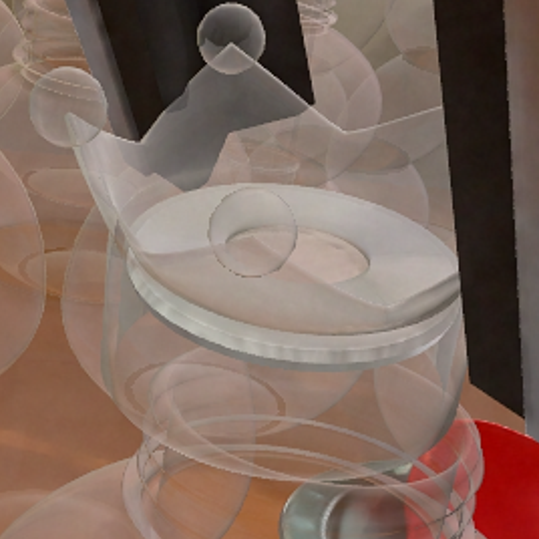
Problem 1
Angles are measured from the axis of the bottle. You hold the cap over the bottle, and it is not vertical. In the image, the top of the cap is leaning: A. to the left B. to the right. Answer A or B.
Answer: A

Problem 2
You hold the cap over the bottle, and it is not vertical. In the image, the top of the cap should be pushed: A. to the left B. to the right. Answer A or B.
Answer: B

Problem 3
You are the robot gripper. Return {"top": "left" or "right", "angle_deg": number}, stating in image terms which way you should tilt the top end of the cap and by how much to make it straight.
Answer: {"top": "right", "angle_deg": 2}

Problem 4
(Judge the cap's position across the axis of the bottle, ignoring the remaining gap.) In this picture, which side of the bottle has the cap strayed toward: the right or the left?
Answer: It has strayed toward the left.

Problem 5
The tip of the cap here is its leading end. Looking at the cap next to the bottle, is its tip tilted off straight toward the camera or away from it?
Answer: Its tip is tilted off away from the camera.

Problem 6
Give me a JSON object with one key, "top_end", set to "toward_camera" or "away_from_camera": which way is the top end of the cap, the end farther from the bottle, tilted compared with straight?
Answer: {"top_end": "toward_camera"}

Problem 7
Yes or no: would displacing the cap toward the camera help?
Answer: No

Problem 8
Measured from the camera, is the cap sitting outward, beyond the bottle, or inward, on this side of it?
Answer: Inward
